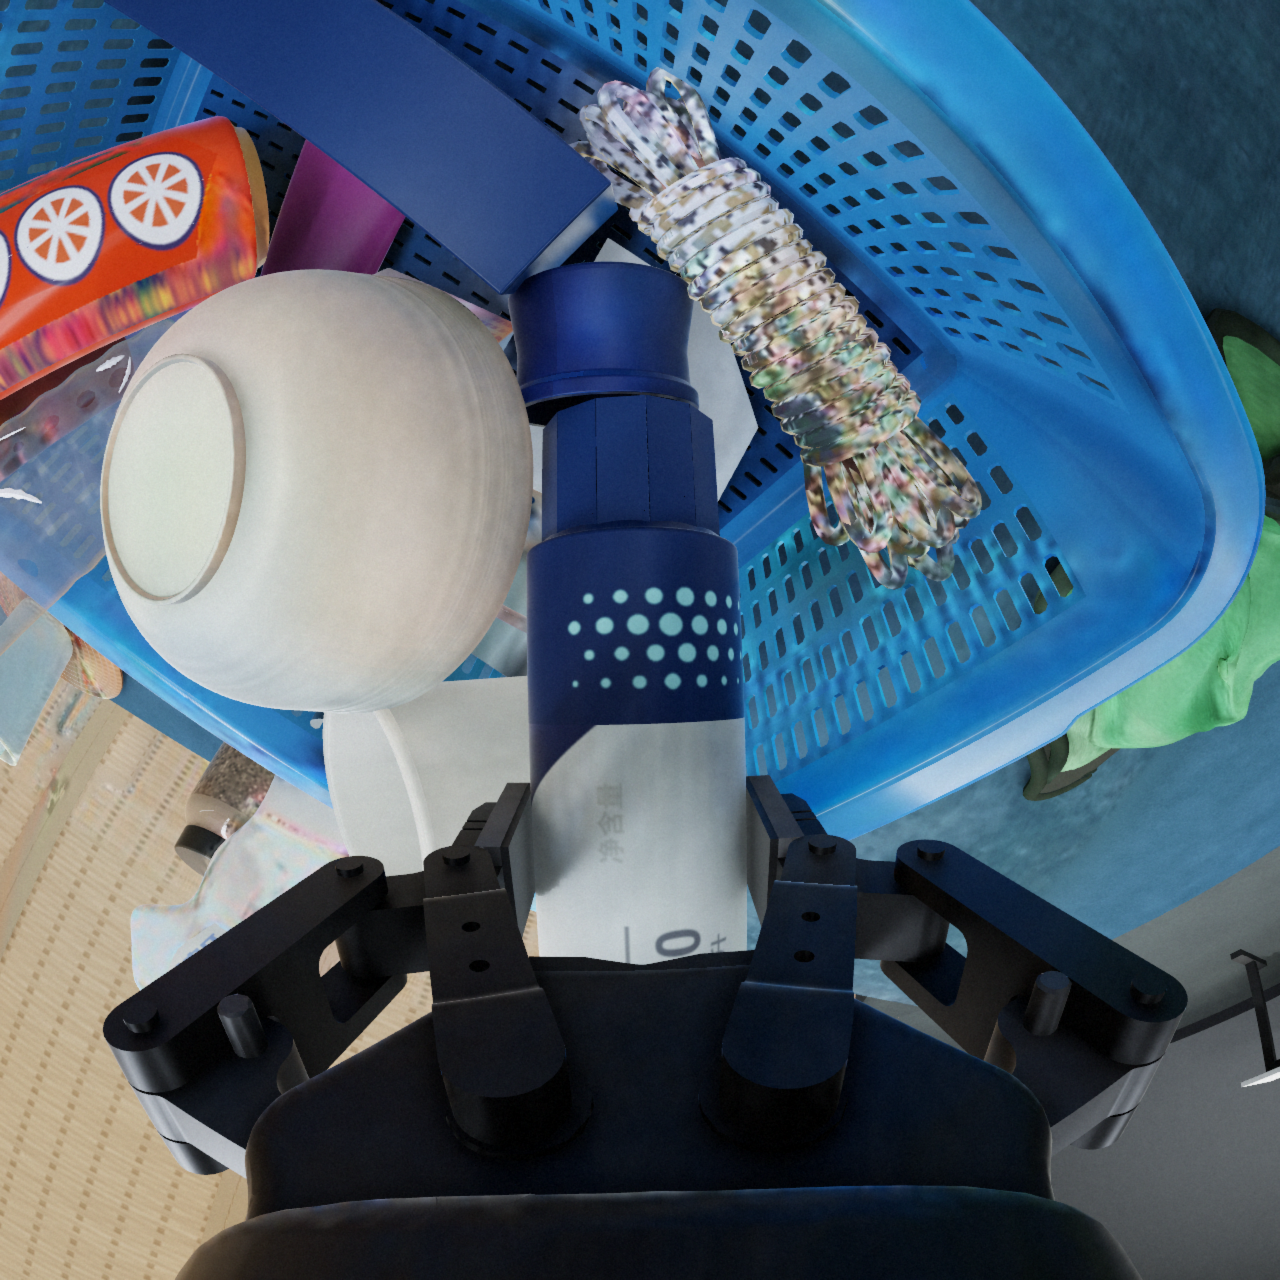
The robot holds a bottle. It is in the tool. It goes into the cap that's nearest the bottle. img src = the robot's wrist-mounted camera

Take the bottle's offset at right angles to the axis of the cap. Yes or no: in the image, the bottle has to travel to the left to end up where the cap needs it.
Yes

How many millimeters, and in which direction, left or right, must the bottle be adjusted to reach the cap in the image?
6.1 mm, left

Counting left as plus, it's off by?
-6.1 mm

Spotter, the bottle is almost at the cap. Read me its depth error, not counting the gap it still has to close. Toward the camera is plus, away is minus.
+4.3 mm

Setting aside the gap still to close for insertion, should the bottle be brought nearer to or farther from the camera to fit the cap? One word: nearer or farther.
farther

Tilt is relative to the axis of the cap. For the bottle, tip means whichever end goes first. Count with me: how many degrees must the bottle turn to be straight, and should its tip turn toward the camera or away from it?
14 degrees, toward the camera.
